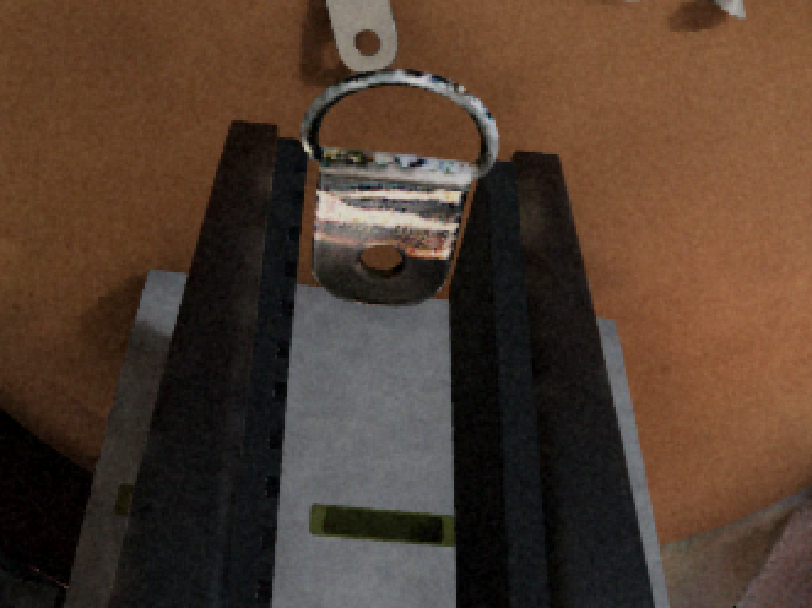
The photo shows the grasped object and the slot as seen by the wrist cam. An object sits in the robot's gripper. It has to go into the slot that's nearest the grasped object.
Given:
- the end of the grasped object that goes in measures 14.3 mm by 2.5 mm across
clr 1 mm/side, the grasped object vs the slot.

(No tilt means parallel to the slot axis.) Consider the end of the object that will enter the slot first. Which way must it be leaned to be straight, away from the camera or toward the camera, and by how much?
Toward the camera, 7°

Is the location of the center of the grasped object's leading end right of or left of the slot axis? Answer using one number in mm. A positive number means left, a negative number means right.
5

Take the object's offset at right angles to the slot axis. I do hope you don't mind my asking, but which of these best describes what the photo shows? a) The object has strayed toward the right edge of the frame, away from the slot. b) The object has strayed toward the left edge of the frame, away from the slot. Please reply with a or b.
b

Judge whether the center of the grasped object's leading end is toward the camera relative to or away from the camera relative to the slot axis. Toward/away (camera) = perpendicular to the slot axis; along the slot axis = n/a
Toward

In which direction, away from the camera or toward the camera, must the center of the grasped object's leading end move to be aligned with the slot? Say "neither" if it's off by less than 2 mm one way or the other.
Away
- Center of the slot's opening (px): [383, 525]
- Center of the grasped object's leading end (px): [374, 303]
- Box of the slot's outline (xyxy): [322, 507, 443, 543]
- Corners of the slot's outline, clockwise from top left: [323, 507], [442, 517], [443, 543], [322, 533]
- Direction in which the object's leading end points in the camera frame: [-0.14, 0.66, 0.74]
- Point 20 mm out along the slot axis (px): [402, 425]
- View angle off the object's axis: 42°

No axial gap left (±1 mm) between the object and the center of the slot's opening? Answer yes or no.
No
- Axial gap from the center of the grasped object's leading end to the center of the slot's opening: 42 mm
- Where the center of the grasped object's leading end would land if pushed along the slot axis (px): [339, 541]
